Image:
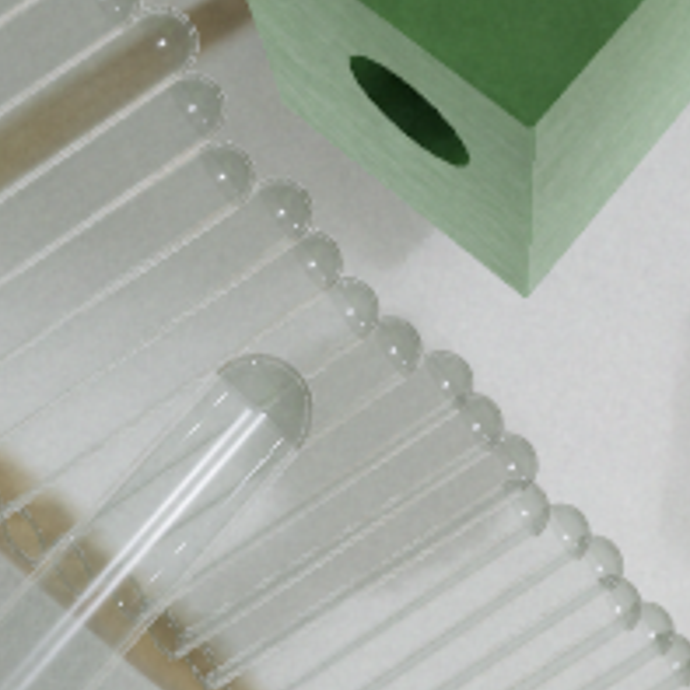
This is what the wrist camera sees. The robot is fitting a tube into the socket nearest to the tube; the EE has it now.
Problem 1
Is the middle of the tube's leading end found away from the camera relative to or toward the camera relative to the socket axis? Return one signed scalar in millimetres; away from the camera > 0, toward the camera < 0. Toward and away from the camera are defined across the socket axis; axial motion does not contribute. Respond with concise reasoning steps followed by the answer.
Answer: Leading end at [296, 367], socket at [408, 111]
Gap along the axis ≈ 28.5 mm
Pushed straight in, it lands at [481, 156]
Its miss has a component of 15.1 px toward the camera
Scale that way ≈ 2.42 px/mm
Offset = 15.1 / 2.42 = 6.2 mm
=> -6.2
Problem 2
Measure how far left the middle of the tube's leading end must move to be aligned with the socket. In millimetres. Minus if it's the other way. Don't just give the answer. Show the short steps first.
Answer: Leading end at [296, 367], socket at [408, 111]
Gap along the axis ≈ 28.5 mm
Pushed straight in, it lands at [481, 156]
Its miss has a component of 84.0 px right
Scale that way ≈ 9.47 px/mm
Offset = 84.0 / 9.47 = 8.9 mm
=> 8.9
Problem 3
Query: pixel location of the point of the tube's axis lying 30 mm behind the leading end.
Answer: [76, 616]
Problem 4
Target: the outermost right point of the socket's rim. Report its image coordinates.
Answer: [468, 165]
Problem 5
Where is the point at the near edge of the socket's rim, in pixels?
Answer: [421, 94]
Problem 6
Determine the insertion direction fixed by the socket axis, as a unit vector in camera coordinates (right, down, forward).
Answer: [0.65, -0.69, 0.30]
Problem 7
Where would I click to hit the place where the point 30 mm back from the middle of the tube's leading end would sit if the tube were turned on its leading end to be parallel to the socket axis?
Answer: [77, 617]
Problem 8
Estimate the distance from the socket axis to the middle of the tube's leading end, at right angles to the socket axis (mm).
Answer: 10.8 mm
